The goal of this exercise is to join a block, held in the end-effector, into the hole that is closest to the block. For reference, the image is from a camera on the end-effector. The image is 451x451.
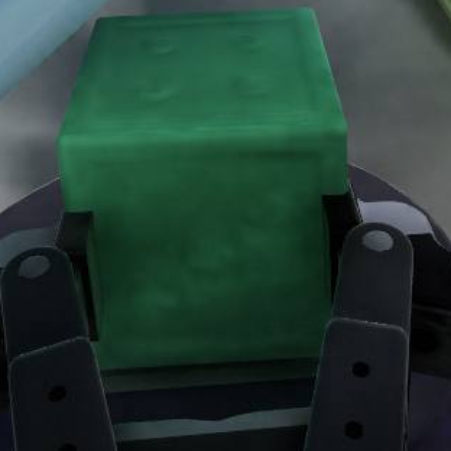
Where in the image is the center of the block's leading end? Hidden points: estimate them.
(217, 270)

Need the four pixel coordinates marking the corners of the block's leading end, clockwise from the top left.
(114, 201), (317, 191), (351, 359), (83, 375)

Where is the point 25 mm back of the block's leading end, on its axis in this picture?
(213, 178)

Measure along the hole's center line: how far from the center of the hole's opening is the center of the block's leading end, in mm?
4.6 mm

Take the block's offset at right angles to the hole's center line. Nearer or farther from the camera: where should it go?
farther

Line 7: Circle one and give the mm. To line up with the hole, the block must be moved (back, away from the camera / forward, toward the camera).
Back, away from the camera, 4.2 mm

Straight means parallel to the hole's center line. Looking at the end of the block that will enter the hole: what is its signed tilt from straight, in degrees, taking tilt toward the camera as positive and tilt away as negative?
-3.8°

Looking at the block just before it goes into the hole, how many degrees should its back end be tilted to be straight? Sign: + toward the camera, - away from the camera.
-3.8°

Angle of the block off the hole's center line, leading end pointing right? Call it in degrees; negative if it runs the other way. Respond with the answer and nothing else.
-0.9

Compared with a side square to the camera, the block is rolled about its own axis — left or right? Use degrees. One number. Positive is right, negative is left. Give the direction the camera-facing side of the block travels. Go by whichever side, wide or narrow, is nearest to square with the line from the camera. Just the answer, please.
-1.6

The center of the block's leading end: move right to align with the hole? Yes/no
No

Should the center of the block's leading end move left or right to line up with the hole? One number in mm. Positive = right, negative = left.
-5.4

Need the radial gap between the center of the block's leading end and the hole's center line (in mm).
6.8
